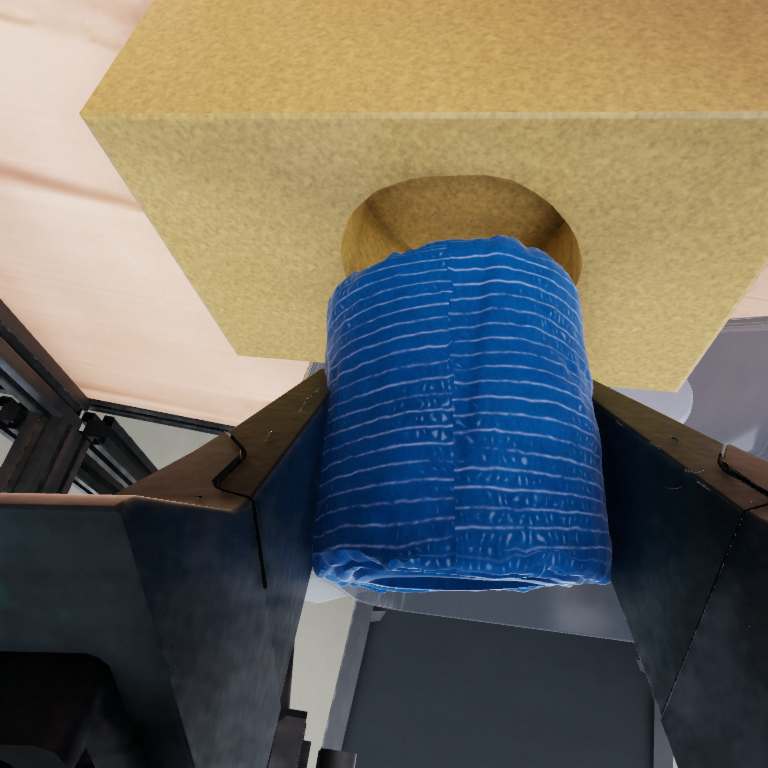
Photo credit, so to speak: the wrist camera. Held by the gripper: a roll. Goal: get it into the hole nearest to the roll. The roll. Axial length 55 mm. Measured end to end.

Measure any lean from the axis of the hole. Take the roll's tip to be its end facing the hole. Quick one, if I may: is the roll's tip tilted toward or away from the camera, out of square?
Toward
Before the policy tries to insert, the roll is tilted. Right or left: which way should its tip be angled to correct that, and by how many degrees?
Right, 8 degrees
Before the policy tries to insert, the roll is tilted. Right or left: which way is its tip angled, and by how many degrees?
Left, 8 degrees
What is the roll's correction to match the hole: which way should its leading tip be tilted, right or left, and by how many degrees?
Right, 8 degrees
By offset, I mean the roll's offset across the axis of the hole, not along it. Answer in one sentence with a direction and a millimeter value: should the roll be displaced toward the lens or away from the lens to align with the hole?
It should be displaced 1.9 mm away from the lens.
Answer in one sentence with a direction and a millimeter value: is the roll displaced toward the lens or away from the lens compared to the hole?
It is displaced 1.9 mm toward the lens.
